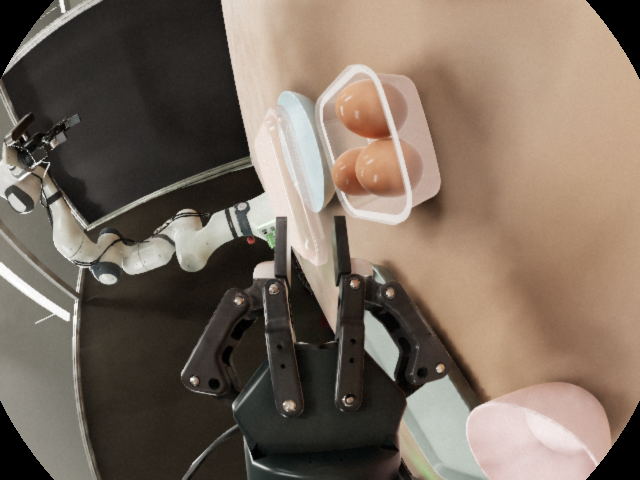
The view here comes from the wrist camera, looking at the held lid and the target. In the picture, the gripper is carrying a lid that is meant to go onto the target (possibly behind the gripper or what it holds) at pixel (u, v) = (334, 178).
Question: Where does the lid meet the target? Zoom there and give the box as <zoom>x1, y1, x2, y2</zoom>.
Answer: <zoom>140, 100, 410, 370</zoom>
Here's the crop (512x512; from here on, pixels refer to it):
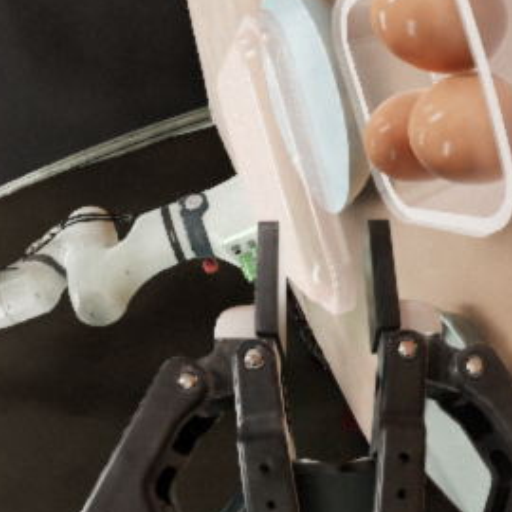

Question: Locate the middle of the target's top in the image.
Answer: [368, 149]

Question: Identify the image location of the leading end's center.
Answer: [284, 163]

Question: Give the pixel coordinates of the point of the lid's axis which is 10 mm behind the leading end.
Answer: [259, 171]

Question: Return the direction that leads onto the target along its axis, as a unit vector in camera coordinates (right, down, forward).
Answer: [0.91, -0.34, 0.24]

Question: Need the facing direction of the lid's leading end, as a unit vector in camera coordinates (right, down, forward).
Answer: [0.91, -0.34, 0.25]

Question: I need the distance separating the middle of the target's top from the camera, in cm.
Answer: 18.8 cm

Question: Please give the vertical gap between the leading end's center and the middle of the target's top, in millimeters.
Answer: 34 mm

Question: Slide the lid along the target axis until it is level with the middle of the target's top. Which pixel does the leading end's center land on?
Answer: [364, 138]

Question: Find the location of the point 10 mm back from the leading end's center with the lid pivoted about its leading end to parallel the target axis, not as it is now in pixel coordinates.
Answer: [259, 171]

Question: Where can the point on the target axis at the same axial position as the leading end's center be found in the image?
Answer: [288, 174]

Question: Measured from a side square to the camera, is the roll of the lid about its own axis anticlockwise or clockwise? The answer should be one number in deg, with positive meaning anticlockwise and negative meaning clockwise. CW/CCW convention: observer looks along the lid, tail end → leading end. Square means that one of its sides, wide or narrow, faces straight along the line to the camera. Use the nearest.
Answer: -4

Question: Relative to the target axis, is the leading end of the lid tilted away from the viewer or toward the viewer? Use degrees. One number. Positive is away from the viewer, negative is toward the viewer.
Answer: 1

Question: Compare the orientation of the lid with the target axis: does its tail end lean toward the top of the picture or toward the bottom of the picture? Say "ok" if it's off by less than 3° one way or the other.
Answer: ok
